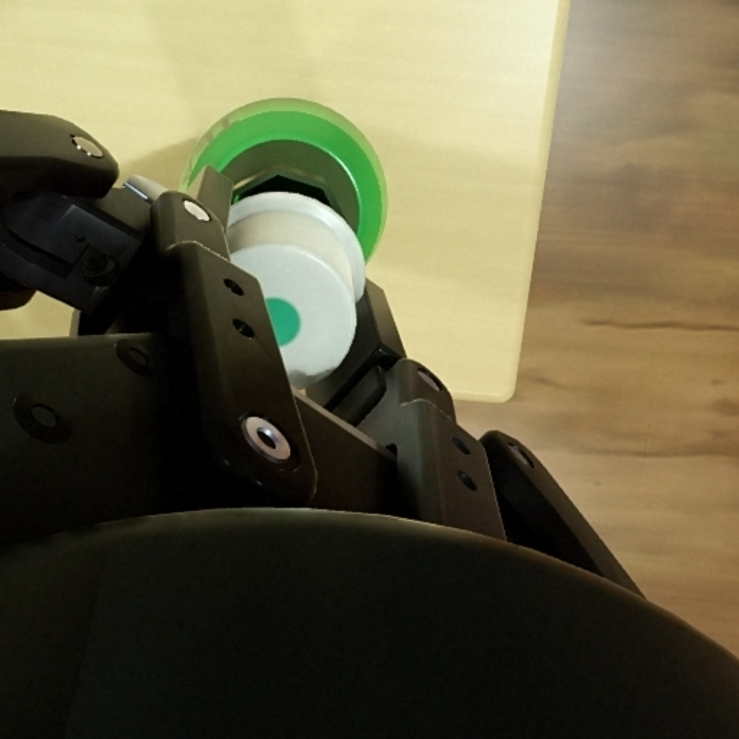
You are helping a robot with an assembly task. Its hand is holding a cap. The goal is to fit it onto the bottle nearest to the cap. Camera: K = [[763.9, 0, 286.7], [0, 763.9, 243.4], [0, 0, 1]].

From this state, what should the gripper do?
Tilt the cap's tail end 2° right and 11° up in the image, pivoting on its leading end. Move the cap 1 mm right and 7 mm up in the image. Then guide it straight on.

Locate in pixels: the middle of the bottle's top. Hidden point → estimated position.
x=283, y=236

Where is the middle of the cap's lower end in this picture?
x=279, y=273

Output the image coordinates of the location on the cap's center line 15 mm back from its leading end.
x=275, y=303

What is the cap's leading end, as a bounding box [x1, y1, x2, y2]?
[194, 191, 364, 350]

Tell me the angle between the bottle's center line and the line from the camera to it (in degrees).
8

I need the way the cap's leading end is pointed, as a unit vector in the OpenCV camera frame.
[0.04, -0.34, 0.94]

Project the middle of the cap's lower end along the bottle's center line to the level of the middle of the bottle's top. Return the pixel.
x=279, y=269

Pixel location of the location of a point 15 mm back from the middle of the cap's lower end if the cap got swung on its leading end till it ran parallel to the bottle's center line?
x=278, y=289
